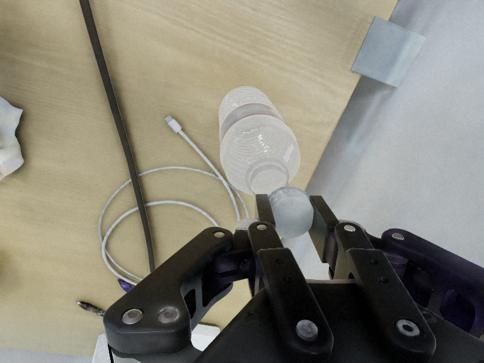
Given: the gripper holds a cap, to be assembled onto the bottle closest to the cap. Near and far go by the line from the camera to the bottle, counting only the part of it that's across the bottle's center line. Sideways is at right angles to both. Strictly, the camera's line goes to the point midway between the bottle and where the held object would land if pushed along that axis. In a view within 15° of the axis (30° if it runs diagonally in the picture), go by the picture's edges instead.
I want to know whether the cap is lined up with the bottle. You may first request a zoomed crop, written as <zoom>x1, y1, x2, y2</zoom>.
<zoom>230, 140, 330, 240</zoom>
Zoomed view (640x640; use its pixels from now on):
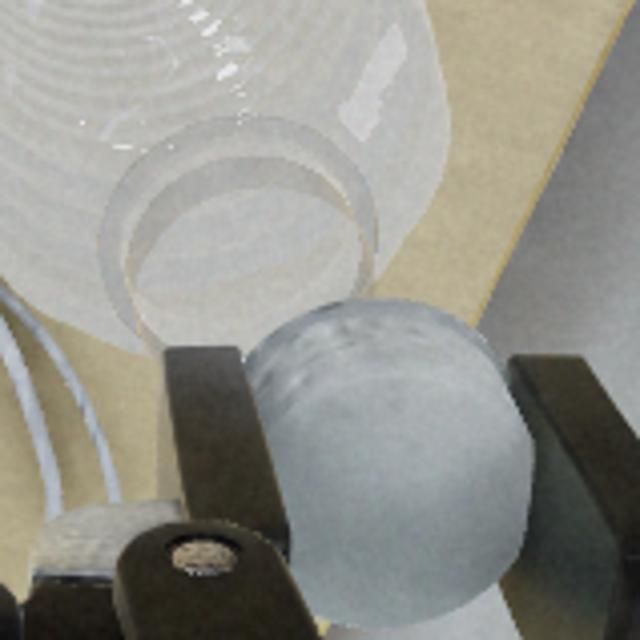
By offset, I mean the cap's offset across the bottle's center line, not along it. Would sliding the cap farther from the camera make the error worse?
Yes
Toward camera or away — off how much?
4.1 mm away from the camera.
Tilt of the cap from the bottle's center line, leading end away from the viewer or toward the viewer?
Away
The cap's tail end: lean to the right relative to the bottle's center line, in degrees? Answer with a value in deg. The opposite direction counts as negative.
0
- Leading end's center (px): (366, 439)
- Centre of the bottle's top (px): (243, 262)
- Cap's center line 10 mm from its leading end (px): (386, 491)
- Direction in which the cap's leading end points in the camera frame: [-0.03, -0.36, 0.93]
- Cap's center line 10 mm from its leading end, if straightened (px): (391, 503)
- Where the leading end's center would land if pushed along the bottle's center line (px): (302, 276)
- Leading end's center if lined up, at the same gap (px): (298, 424)
